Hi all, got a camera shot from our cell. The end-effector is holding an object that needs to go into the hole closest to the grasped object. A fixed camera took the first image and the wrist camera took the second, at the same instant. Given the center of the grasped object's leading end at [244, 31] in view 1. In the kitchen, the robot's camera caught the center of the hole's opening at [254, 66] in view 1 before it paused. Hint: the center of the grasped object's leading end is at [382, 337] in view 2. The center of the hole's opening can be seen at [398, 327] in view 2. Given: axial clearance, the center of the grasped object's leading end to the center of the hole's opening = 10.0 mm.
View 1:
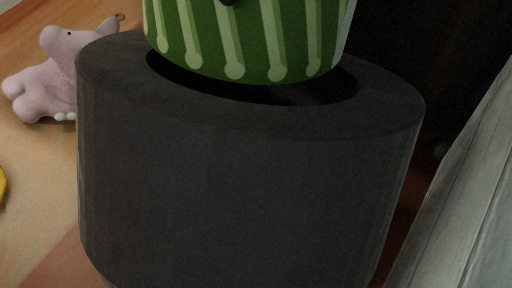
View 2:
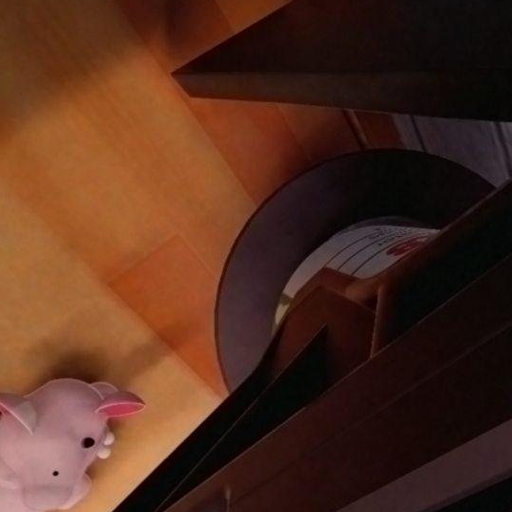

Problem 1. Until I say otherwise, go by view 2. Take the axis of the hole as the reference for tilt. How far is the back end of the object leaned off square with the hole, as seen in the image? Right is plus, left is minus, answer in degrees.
13°
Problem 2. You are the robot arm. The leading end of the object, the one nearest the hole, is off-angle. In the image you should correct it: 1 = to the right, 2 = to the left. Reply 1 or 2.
1
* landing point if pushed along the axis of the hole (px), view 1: [241, 60]
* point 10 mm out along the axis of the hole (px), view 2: [404, 330]
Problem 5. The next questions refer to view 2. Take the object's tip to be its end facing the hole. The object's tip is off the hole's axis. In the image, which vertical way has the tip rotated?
Up
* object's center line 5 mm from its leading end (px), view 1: [246, 17]
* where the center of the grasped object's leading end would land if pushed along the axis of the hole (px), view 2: [377, 334]
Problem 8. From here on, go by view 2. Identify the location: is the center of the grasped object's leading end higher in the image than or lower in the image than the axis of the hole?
lower
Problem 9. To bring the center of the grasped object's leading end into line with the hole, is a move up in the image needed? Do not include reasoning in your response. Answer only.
yes
